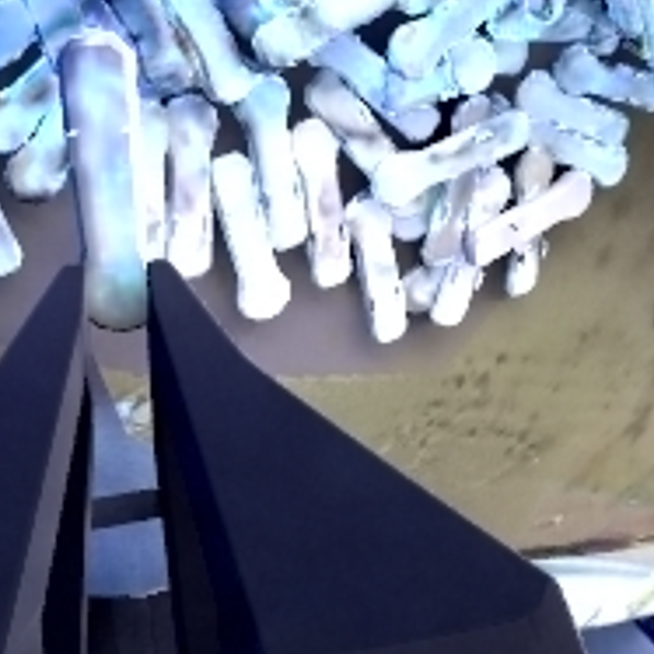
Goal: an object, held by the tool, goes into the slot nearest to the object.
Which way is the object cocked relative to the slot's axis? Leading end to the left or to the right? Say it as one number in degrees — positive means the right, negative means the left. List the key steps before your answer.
Leading end at [123, 330]
30 mm back along its center line: [101, 120]
If it were straight, that would be at [102, 120]
The difference has a component of 1.6 px to the left
At about 7.98 px/mm, that's 1.6 / 7.98 = 0.2 mm
Its back end leans asin(0.2 / 30) = 0° that way
Answer: 0
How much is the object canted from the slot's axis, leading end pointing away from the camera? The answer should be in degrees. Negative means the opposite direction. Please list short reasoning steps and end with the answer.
If it were straight, the object would be seen about 60° from end-on
It's seen about 61° from end-on
Its back end leans 61 - 60 = 1° further from the camera, so its leading end points nearer to the camera
Answer: -1
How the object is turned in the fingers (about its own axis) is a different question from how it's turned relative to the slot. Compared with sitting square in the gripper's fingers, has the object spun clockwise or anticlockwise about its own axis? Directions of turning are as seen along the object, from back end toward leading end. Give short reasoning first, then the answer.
Across its leading end, its midline runs from [95, 331] to [150, 329]
Square in the fingers, that would run from [95, 333] to [150, 327]
So it's rolled about 7° clockwise
Answer: Clockwise
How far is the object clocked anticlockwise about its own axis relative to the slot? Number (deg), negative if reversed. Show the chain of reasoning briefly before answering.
Across its leading end, its midline runs from [95, 331] to [150, 329]
Matched to the slot, that would run from [95, 335] to [150, 325]
So it's rolled about 16° clockwise
Answer: -16
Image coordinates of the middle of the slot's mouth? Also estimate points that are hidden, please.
[113, 510]
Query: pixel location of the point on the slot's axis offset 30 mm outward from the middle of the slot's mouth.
[94, 348]
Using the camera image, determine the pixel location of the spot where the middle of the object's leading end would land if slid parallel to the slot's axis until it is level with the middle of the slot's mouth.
[140, 505]
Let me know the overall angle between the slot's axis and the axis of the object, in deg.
1
